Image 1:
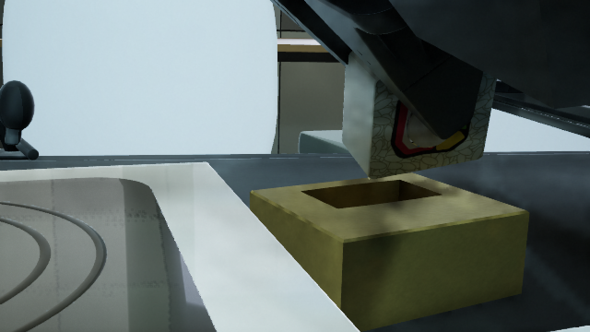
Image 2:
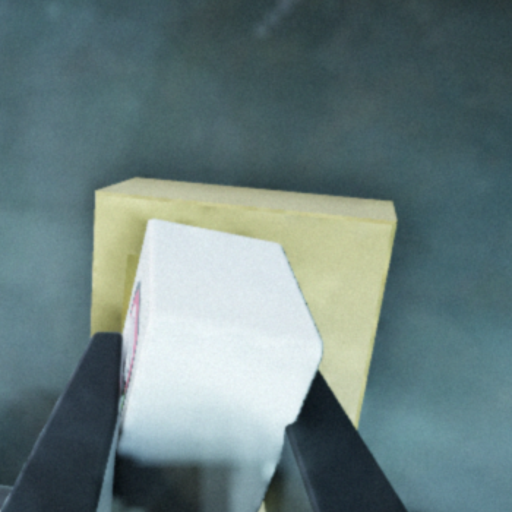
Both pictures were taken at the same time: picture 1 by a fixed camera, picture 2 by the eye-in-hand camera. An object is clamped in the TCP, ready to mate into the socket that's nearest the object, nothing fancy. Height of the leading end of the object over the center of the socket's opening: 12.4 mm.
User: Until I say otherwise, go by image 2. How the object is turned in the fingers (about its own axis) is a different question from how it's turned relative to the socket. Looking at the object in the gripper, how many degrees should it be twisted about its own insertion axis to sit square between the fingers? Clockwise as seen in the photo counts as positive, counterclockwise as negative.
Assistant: -11°
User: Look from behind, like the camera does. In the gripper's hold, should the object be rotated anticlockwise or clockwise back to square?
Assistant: It should be rotated anticlockwise by 11 degrees.
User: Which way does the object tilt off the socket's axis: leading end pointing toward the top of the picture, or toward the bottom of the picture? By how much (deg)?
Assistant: Up, 12°
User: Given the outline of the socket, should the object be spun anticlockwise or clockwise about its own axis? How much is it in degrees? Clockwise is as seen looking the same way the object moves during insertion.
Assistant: Anticlockwise, 10°
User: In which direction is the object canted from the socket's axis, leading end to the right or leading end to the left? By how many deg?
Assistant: Left, 17°
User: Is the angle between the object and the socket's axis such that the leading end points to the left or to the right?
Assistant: Left
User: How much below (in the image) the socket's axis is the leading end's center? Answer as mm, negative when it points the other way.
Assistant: -10.0
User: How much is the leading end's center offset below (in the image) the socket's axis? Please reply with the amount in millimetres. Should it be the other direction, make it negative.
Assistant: -10.0
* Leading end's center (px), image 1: (410, 152)
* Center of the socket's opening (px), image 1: (371, 192)
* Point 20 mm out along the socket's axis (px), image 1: (374, 126)
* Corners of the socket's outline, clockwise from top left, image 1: (299, 190), (399, 179), (444, 195), (338, 209)
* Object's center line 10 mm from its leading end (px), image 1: (414, 122)
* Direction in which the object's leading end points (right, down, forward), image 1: [0.00, 0.84, 0.54]
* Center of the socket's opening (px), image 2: (175, 357)
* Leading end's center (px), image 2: (186, 329)
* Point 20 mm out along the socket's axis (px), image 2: (143, 400)
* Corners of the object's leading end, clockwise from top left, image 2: (149, 214), (280, 240), (217, 425), (106, 406)
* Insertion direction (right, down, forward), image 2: [0.32, -0.32, 0.89]
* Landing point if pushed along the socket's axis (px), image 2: (203, 308)
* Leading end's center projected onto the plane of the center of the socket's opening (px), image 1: (408, 192)
